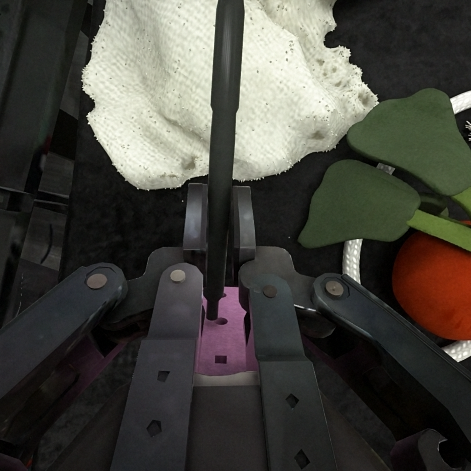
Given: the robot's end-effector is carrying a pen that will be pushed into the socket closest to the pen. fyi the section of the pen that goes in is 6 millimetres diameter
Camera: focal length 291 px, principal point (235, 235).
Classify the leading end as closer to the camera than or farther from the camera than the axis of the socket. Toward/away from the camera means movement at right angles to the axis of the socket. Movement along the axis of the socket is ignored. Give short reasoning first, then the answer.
Leading end at (211, 316), socket at (220, 321)
Gap along the axis ≈ 4.1 mm
Pushed straight in, it lands at (211, 324)
Its miss has a component of 3.5 px closer to the camera
Scale that way ≈ 1.08 px/mm
Offset = 3.5 / 1.08 = 3.2 mm
Answer: closer
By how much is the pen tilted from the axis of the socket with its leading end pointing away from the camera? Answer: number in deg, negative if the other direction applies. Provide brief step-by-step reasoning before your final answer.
Leading end at (211, 316)
50 mm back along its center line: (217, 221)
If it were straight, that would be at (217, 218)
The difference has a component of 2.2 px closer to the camera
At about 0.47 px/mm, that's 2.2 / 0.47 = 4.7 mm
Its back end leans asin(4.7 / 50) = 5° that way, so its leading end points farther from the camera
Answer: 5
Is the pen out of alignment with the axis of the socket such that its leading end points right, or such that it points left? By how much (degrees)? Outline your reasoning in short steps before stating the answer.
Leading end at (211, 316)
50 mm back along its center line: (217, 221)
If it were straight, that would be at (217, 218)
The difference has a component of 1.0 px right
At about 2.25 px/mm, that's 1.0 / 2.25 = 0.4 mm
Its back end leans asin(0.4 / 50) = 0° that way
Answer: 0 degrees
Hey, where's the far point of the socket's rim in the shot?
(221, 317)
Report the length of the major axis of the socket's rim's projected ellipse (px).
14 px
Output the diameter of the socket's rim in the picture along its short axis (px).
7 px
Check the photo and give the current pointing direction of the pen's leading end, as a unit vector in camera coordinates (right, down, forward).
[-0.08, 0.93, 0.35]
